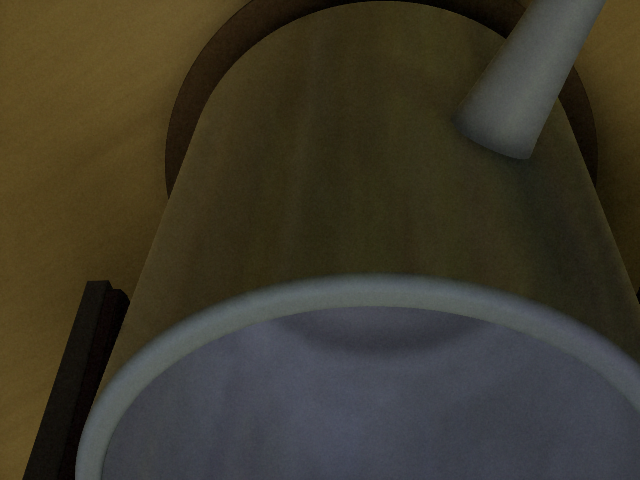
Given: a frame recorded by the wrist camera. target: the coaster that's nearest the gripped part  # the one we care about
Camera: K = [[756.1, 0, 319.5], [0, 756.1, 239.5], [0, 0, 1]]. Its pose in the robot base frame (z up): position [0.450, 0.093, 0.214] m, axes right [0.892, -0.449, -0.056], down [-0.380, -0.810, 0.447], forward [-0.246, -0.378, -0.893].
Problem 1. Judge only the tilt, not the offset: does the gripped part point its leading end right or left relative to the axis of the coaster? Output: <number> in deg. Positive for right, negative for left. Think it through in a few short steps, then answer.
Leading end at (379, 192)
50 mm back along its center line: (378, 328)
If it were straight, that would be at (383, 309)
The difference has a component of 5.3 px left
At about 5.96 px/mm, that's 5.3 / 5.96 = 0.9 mm
Its rear end leans asin(0.9 / 50) = 1° that way, so its leading end points right
Answer: 1

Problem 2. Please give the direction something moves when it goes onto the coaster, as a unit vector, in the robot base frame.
[0.00, 0.00, -1.00]

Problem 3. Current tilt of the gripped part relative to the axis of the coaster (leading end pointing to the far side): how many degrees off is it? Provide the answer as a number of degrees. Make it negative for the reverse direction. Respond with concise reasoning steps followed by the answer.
If it were straight, the gripped part would be seen about 23° from end-on
It's seen about 27° from end-on
Its rear end leans 27 - 23 = 4° to the far side, so its leading end points to the near side
Answer: -4

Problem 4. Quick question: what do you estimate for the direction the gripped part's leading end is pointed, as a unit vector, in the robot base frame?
[0.05, 0.06, -1.00]

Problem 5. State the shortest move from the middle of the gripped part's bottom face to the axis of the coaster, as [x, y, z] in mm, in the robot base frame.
[-0.6, -0.7, 0.0]

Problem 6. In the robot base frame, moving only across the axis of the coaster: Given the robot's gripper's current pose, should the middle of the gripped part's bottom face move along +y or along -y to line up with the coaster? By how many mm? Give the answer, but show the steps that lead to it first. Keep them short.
Move right ≈ -0.3 mm, along [0.92, -0.39, 0.00]
Move to the far side ≈ 0.9 mm, along [-0.39, -0.92, 0.00]
y: -0.3 × -0.39 + 0.9 × -0.92 = -0.7 mm
Answer: 0.7 mm -y

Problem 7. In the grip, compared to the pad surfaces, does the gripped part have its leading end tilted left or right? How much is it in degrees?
0°

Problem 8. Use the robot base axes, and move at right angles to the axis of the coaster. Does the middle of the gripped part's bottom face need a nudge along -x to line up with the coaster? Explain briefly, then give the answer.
Move right ≈ -0.3 mm, along [0.92, -0.39, 0.00]
Move to the far side ≈ 0.9 mm, along [-0.39, -0.92, 0.00]
x: -0.3 × 0.92 + 0.9 × -0.39 = -0.6 mm
Answer: yes

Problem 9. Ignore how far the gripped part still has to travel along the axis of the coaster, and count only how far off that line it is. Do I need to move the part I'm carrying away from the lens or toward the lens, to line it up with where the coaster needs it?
I need to move it away from the lens.

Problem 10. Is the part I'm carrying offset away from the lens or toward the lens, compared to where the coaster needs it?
It's offset toward the lens.

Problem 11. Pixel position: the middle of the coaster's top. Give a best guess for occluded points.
(377, 186)

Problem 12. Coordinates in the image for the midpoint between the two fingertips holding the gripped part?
(378, 315)

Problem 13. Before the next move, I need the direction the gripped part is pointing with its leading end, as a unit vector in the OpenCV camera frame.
[0.07, -0.51, 0.85]

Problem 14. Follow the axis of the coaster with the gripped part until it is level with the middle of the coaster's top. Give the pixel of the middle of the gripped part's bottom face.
(378, 183)
